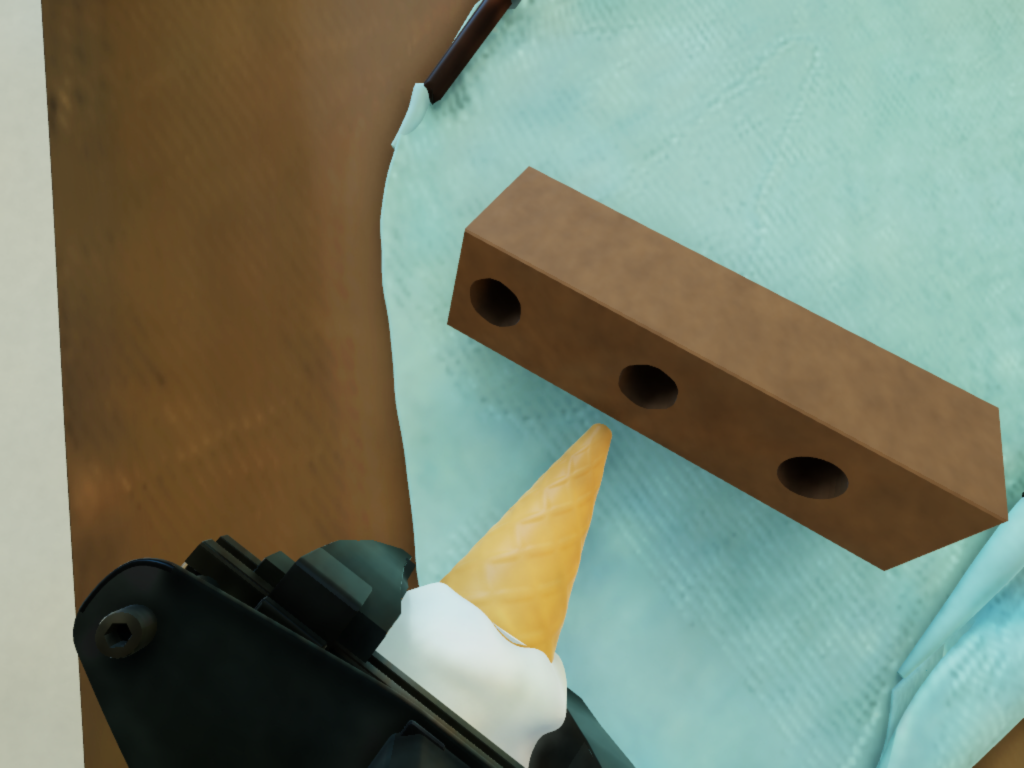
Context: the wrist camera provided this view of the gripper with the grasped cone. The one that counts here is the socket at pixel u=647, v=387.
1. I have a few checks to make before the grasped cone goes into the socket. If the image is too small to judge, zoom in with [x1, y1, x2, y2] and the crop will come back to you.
[400, 270, 730, 600]
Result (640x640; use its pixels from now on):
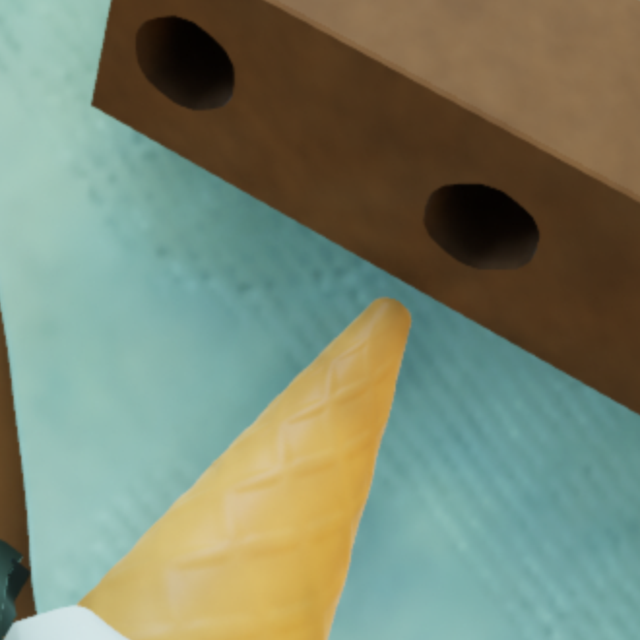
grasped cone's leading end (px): (397, 302)
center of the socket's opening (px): (479, 228)
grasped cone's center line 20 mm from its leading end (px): (323, 433)
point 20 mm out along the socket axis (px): (422, 350)
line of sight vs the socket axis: 47 deg
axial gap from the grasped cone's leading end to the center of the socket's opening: 0.004 m
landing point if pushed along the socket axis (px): (406, 284)
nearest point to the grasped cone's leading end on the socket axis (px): (470, 248)

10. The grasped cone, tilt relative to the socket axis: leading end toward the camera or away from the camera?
toward

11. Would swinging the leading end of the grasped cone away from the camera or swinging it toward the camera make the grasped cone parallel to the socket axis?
away

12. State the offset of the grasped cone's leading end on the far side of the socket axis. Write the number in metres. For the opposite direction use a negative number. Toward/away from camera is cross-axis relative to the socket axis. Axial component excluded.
0.016

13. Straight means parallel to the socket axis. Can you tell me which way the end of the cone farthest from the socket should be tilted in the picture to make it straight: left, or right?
Right
